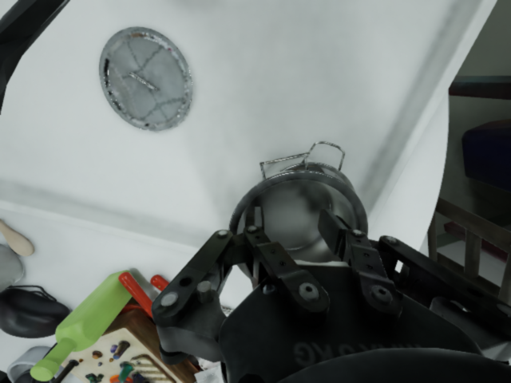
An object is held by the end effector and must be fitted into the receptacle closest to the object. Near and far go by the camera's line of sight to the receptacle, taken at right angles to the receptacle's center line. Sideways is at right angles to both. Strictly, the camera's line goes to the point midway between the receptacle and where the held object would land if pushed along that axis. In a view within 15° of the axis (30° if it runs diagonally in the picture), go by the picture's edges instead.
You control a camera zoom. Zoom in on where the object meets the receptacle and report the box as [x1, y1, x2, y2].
[160, 60, 400, 300]
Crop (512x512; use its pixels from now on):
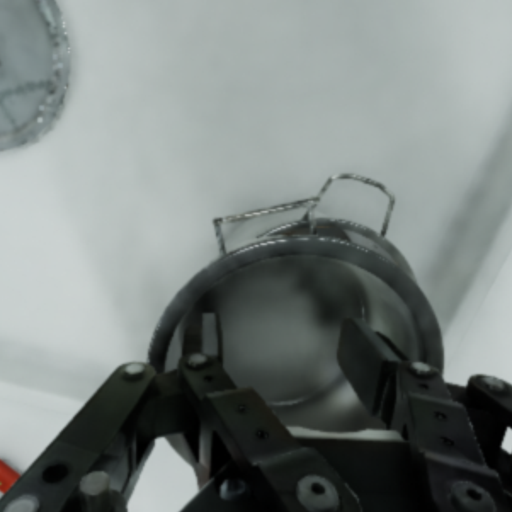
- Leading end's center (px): (273, 327)
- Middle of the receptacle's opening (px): (313, 324)
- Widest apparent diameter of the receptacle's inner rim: 200 px
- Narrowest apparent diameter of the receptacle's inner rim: 178 px
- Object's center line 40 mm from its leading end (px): (290, 374)
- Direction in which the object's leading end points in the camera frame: [0.01, -0.30, 0.95]
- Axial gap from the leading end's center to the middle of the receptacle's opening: 2 mm
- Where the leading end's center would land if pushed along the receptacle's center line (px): (272, 326)
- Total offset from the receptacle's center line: 19 mm
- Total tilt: 0.5 degrees
